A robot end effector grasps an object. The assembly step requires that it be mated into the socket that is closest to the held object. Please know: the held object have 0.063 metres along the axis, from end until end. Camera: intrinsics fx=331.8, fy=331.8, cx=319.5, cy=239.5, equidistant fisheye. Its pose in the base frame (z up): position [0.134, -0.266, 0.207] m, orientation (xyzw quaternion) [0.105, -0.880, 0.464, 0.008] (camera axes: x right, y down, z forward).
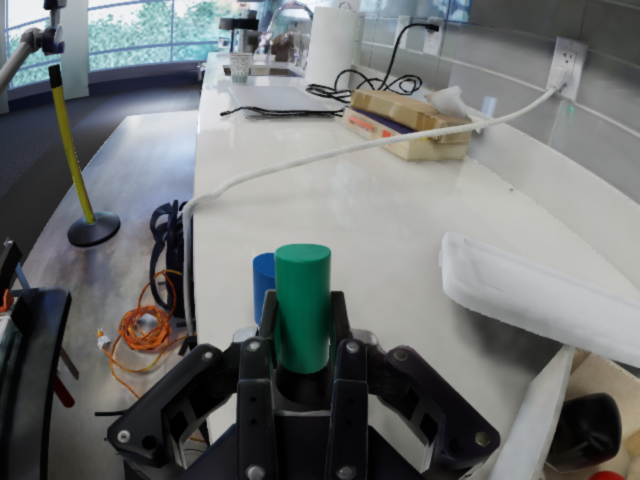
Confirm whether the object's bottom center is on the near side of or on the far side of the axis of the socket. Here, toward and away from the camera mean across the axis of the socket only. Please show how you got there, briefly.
Bottom at [304, 358], socket at [303, 379]
Gap along the axis ≈ 15.8 mm
Pushed straight in, it lands at [302, 373]
Its miss has a component of 5.7 px to the far side
Scale that way ≈ 1.41 px/mm
Offset = 5.7 / 1.41 = 4.0 mm
Final answer: Far side
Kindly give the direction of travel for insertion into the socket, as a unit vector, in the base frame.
[0.00, 0.00, -1.00]
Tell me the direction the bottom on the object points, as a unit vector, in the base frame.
[-0.15, 0.30, -0.94]
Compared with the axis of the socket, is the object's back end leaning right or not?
No
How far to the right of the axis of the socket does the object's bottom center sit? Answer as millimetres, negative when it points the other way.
-0.8
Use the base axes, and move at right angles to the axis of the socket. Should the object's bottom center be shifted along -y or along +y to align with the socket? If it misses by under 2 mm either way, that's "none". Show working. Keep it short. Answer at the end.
Move right ≈ 0.8 mm, along [-1.00, -0.09, 0.00]
Move to the far side ≈ -4.0 mm, along [0.09, -1.00, 0.00]
y: 0.8 × -0.09 + -4.0 × -1.0 = 3.9 mm
Final answer: +y
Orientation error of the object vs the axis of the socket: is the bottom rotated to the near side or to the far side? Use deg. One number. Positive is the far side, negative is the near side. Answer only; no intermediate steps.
-18
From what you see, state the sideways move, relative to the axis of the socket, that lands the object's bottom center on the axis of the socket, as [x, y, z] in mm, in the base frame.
[-1.2, 3.9, 0.0]
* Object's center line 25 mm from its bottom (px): [304, 320]
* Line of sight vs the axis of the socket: 31 degrees
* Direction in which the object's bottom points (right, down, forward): [-0.01, 0.96, 0.28]
